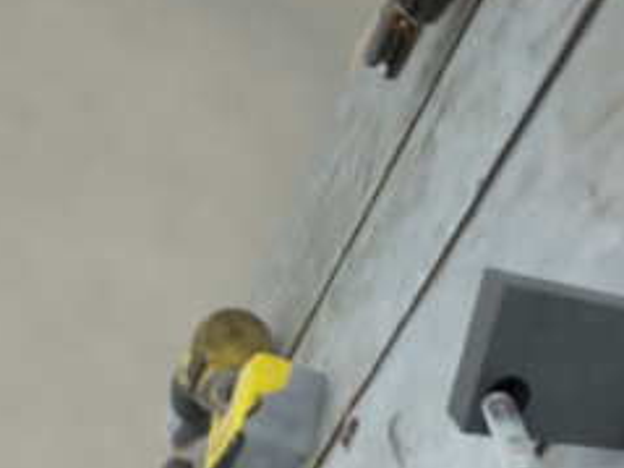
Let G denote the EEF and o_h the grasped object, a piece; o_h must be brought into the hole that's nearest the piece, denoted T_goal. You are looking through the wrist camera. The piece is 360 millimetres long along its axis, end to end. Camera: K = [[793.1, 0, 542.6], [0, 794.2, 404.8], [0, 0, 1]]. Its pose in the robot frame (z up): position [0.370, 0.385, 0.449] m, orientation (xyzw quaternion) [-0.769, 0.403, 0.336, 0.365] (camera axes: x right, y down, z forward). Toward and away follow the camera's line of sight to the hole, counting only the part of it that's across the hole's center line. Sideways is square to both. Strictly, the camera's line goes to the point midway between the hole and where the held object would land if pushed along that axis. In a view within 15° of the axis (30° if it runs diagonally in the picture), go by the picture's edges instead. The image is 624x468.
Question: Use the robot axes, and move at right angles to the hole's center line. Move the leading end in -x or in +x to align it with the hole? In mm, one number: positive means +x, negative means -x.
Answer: 2
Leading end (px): [497, 405]
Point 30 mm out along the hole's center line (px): [544, 443]
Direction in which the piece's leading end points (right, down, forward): [-0.19, -0.47, 0.86]

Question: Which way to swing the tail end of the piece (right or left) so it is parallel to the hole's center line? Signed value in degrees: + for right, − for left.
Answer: 10

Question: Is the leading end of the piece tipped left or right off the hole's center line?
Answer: Right
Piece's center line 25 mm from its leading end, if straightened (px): [526, 442]
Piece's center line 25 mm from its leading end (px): [510, 447]
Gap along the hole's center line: 1 mm
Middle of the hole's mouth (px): [507, 399]

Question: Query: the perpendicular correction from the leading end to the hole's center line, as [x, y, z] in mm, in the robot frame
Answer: [2.4, 0.0, -2.9]
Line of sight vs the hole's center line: 32°

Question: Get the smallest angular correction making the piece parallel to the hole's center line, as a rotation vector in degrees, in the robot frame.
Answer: [9, 0, 7]
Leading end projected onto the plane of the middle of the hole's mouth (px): [496, 403]

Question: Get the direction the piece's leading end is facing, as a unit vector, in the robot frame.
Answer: [0.13, 0.98, -0.15]
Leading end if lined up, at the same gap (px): [509, 401]
